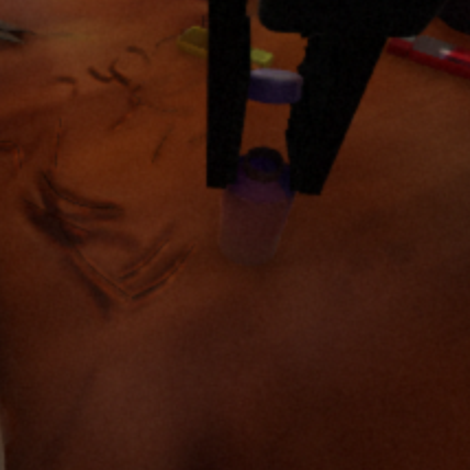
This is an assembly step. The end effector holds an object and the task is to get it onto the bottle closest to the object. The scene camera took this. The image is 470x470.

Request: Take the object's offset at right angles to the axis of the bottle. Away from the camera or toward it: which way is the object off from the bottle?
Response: away

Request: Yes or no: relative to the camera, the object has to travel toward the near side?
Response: Yes

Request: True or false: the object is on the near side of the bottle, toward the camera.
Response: False

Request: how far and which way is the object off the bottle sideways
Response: 2 mm left

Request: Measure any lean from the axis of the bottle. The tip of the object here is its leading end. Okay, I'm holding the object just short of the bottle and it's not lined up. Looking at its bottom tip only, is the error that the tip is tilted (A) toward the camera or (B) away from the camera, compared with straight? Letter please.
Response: A

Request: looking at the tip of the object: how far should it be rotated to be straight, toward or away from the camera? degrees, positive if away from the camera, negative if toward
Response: +22.4°

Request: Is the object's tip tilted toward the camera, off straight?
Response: Yes.
